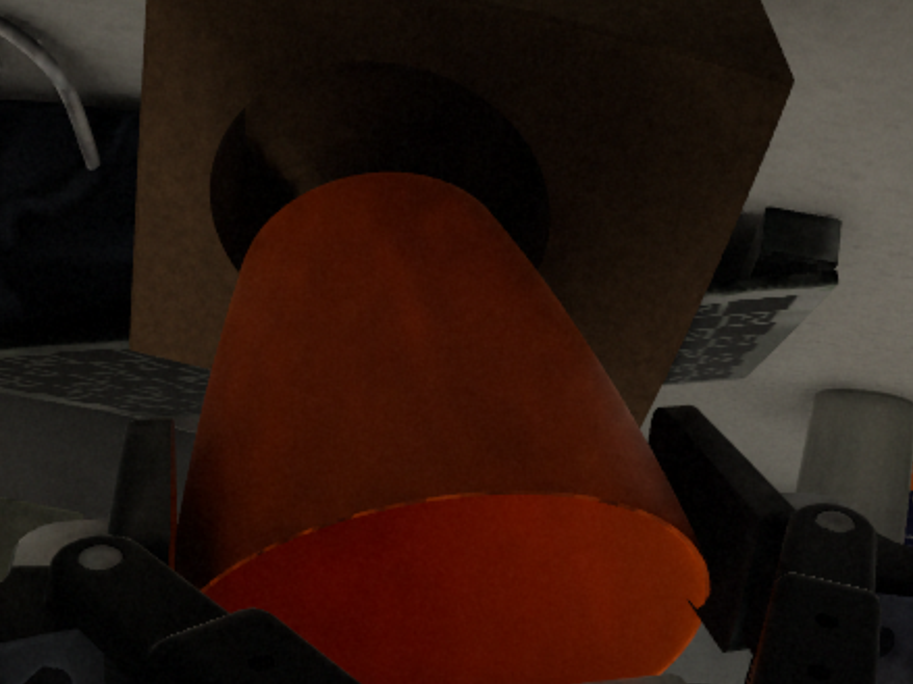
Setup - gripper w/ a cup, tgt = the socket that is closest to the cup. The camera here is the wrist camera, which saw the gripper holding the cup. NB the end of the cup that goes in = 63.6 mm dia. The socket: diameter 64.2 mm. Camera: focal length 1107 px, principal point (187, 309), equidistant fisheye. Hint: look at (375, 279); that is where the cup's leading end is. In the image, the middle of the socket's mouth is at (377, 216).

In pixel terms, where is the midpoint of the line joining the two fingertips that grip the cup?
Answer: (408, 446)
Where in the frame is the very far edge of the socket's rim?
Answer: (349, 341)
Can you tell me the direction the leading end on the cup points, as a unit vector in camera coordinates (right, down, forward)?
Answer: [0.00, -0.68, 0.73]
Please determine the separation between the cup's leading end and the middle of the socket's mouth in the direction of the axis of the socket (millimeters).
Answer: 7.0 mm
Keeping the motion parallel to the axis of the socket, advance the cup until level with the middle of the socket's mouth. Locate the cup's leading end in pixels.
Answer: (380, 256)
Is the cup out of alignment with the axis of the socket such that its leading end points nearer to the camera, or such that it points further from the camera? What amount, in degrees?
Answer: nearer, 1°
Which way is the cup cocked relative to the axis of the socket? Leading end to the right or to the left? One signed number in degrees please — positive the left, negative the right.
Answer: +16
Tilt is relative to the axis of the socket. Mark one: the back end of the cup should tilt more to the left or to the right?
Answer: left
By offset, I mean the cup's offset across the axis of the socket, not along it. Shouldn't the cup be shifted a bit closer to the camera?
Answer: Yes
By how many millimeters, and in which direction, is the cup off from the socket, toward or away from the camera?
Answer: 9.0 mm away from the camera
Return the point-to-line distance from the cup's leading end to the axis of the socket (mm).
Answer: 9.3 mm
